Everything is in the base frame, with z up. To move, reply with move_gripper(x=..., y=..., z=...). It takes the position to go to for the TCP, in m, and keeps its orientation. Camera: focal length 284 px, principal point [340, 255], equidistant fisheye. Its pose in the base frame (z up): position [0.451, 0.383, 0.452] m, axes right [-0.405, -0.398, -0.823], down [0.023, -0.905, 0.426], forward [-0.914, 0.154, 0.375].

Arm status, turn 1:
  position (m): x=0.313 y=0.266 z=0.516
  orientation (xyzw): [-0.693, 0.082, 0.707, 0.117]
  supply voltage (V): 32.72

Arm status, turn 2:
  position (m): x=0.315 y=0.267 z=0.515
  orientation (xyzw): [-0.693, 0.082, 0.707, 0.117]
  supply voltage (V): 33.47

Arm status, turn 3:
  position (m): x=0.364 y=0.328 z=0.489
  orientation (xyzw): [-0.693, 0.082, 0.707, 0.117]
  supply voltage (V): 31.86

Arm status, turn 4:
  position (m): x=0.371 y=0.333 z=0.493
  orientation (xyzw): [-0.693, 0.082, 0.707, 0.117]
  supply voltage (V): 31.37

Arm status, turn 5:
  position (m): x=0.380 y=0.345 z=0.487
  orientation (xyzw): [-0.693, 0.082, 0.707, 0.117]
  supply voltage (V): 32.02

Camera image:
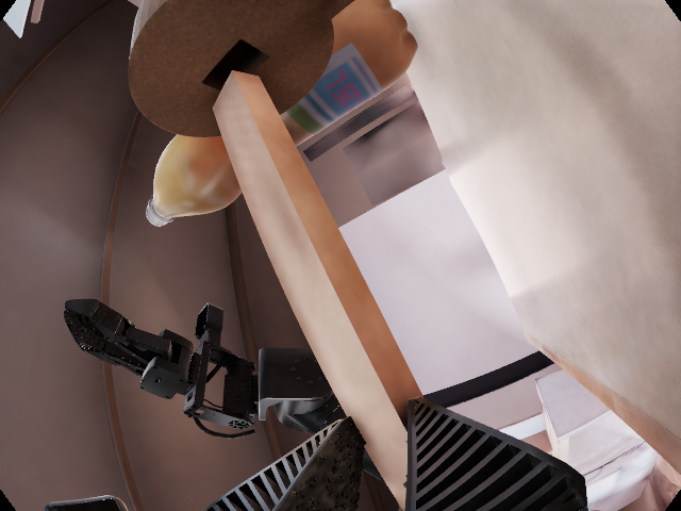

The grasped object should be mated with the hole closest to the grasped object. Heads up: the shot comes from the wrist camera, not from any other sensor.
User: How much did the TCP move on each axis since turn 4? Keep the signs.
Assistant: x=0.009 y=0.012 z=-0.006

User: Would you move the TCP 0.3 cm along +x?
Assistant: move_gripper(x=0.383, y=0.345, z=0.487)

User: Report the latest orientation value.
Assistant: [-0.693, 0.082, 0.707, 0.117]

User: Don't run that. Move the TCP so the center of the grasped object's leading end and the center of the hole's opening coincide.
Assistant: move_gripper(x=0.387, y=0.347, z=0.479)
